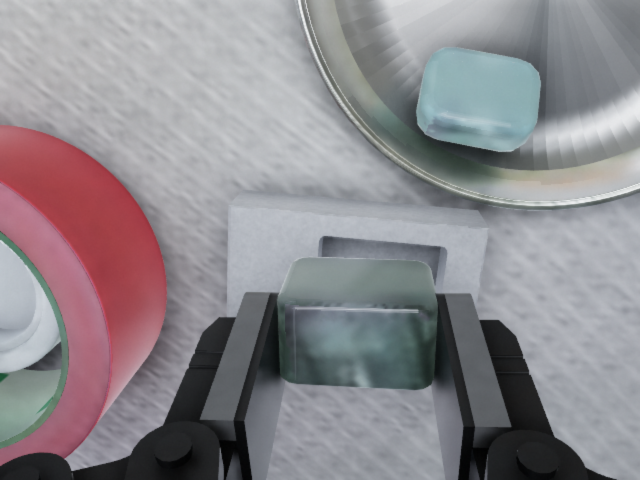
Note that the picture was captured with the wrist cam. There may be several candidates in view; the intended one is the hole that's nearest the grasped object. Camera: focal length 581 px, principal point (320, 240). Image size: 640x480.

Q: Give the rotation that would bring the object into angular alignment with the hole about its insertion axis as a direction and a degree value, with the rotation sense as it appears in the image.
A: clockwise 3.8 deg
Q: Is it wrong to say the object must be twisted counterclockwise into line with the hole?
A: Yes
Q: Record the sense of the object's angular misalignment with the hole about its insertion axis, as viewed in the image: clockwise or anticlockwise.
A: anticlockwise
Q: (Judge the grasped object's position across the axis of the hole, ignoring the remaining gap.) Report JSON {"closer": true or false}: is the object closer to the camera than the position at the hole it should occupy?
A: {"closer": true}
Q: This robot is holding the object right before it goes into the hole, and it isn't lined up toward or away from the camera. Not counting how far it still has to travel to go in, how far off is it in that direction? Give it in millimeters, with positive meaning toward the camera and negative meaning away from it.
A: +10 mm
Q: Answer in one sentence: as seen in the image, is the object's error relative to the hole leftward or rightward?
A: Its error is leftward.
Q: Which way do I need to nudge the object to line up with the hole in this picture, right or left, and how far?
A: Right, 5 mm
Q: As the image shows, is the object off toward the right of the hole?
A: No
